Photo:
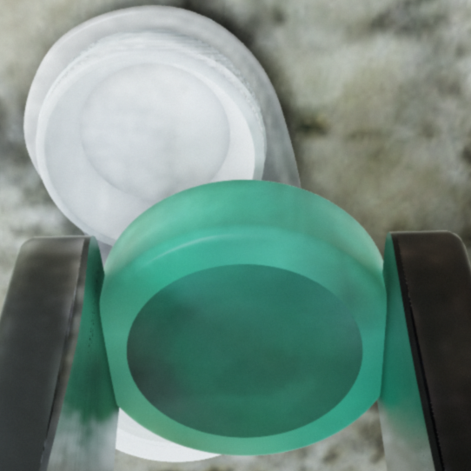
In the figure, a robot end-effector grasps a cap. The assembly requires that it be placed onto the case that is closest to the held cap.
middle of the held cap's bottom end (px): x=244, y=299
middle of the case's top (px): x=150, y=160
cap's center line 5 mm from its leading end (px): x=244, y=330
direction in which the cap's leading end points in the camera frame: [0.01, -0.61, 0.79]

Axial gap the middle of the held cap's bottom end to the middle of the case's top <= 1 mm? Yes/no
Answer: no
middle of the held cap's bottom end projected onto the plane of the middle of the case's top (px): x=245, y=221
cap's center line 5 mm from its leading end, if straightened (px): x=244, y=328

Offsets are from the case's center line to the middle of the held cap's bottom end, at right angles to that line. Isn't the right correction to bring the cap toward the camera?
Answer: Yes

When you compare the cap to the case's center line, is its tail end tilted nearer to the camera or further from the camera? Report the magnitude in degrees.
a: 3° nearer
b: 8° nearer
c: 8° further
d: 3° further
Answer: d

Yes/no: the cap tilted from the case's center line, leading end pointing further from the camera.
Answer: no
